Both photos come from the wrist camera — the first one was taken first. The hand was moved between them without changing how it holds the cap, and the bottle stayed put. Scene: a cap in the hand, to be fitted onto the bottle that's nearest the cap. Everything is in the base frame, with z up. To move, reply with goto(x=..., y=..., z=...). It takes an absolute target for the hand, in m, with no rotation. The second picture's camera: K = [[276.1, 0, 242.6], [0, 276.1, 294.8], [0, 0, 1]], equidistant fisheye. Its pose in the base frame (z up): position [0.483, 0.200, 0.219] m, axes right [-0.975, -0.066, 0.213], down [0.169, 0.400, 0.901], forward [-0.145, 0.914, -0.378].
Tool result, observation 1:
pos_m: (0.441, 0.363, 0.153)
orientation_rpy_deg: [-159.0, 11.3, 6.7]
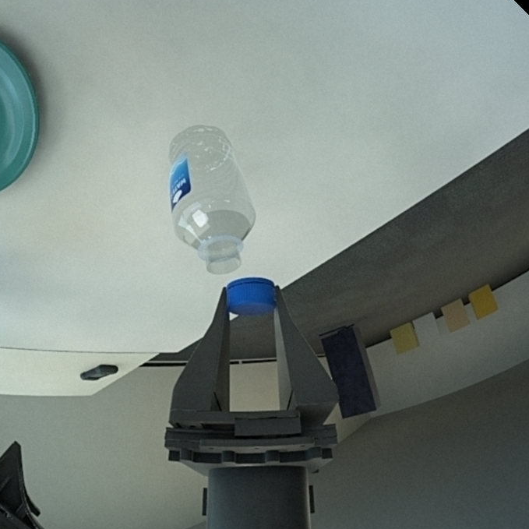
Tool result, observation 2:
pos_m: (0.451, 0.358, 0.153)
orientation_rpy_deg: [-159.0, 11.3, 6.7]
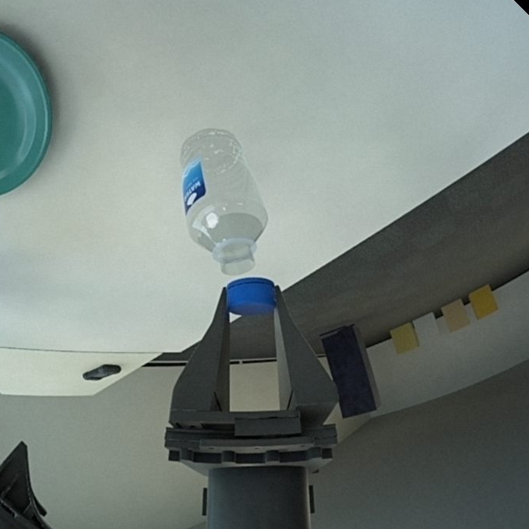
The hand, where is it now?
(0.451, 0.358, 0.153)
